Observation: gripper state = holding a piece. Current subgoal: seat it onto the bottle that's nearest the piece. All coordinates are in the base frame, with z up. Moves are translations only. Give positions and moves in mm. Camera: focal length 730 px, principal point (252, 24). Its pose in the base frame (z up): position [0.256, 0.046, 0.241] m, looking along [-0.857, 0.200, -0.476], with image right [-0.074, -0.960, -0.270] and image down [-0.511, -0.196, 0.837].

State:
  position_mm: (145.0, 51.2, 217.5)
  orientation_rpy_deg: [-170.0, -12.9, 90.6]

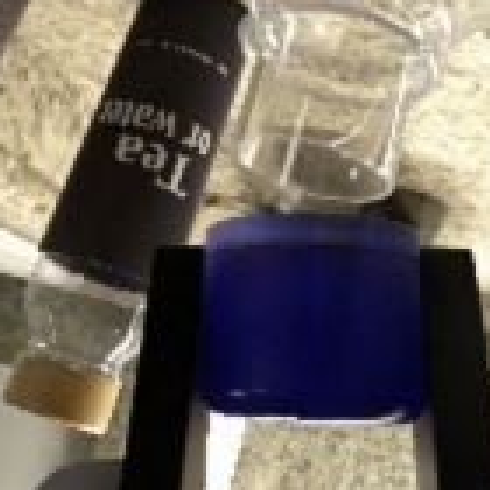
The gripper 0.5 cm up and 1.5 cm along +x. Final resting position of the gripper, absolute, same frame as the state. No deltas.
(160.0, 51.2, 222.5)
